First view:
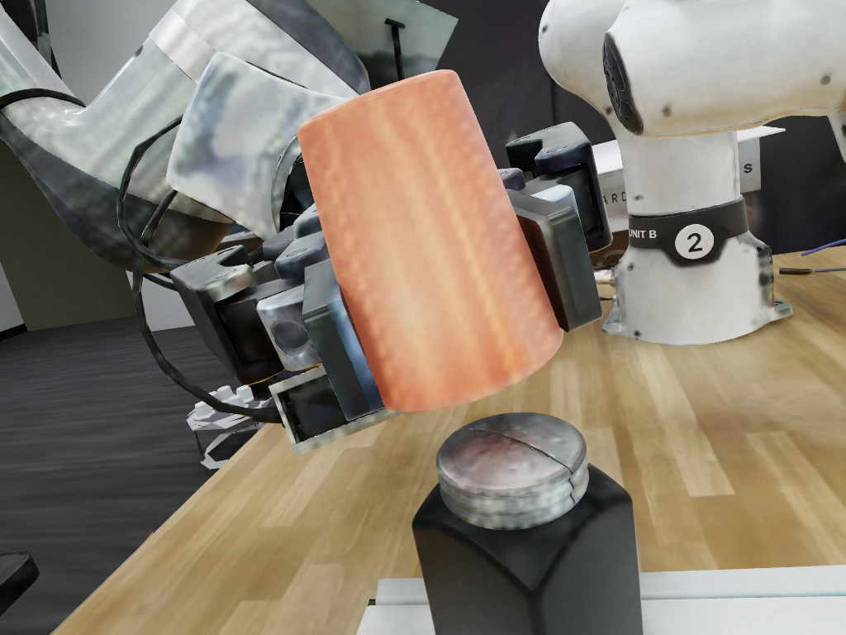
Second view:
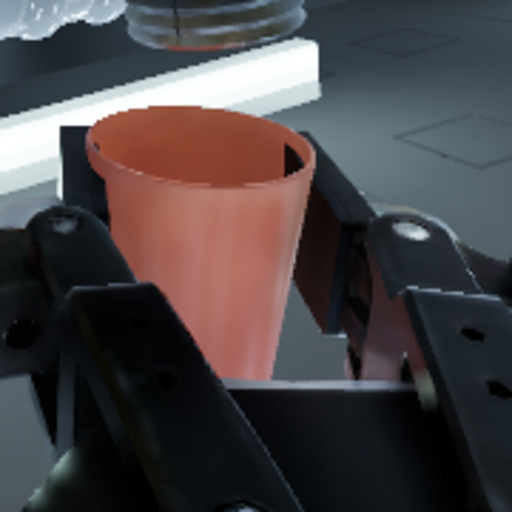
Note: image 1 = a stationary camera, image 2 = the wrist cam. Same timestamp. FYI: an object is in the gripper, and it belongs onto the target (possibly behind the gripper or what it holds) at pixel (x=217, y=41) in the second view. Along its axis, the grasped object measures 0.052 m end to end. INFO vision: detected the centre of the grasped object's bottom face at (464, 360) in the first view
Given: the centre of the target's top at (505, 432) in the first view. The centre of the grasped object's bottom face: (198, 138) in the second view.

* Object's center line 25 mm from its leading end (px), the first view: (424, 243)
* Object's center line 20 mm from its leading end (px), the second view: (192, 240)
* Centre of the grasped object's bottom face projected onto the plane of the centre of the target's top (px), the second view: (189, 47)
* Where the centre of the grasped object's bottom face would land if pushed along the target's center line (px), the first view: (478, 435)
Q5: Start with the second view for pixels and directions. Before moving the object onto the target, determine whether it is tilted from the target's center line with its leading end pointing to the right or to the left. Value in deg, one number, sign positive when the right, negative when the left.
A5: +8
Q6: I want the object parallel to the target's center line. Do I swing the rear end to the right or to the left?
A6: Right
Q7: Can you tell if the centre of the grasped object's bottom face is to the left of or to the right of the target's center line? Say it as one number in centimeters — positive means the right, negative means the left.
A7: -0.50
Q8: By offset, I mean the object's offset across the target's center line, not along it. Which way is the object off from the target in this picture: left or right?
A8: left
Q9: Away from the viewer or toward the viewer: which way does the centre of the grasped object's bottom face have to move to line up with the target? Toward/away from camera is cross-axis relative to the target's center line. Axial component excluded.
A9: Away
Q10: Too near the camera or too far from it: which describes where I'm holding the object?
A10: Too near the camera.
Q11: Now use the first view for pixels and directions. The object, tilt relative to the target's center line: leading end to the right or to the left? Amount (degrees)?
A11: 8 deg right
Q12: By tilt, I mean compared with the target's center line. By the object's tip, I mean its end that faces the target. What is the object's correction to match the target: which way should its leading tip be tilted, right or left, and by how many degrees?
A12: Left, 8 degrees
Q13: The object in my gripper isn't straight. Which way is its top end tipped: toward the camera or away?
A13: Toward the camera.
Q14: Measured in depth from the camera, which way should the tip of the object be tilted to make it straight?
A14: Toward the camera
